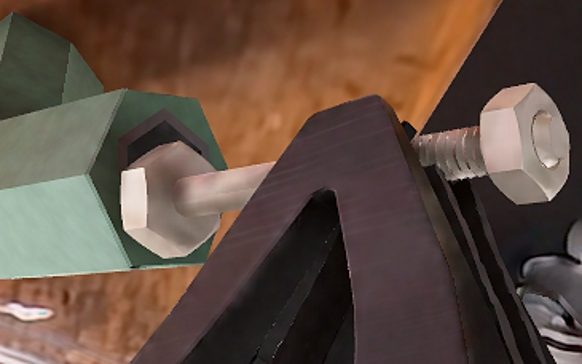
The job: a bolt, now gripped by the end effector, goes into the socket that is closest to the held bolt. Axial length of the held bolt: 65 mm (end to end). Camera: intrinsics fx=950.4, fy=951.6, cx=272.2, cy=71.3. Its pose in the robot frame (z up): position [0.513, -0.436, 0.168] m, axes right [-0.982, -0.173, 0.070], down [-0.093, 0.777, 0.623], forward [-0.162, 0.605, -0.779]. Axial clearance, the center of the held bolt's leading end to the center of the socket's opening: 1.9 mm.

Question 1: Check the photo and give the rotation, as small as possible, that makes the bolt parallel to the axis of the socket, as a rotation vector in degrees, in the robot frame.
[0, -1, -1]

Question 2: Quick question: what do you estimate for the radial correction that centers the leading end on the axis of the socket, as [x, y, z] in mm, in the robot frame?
[-2.5, -0.8, -4.8]

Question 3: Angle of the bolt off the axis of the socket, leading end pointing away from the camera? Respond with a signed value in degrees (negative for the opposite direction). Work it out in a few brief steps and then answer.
If it were straight, the bolt would be seen about 43° from end-on
It's seen about 41° from end-on
Its rear end leans 43 - 41 = 2° nearer to the camera, so its leading end points further from the camera
Answer: 2

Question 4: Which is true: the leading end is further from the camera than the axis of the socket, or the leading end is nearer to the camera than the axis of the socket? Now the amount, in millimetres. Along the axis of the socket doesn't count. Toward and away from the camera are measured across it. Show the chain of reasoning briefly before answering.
Leading end at (158, 201), socket at (166, 177)
Gap along the axis ≈ 1.9 mm
Pushed straight in, it lands at (149, 203)
Its miss has a component of 20.5 px nearer to the camera
Scale that way ≈ 4.76 px/mm
Offset = 20.5 / 4.76 = 4.3 mm
Answer: nearer, 4.3 mm
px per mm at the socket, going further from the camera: 4.7
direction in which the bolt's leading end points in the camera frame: [-0.74, 0.19, 0.65]
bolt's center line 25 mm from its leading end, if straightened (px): (283, 183)
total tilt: 2°
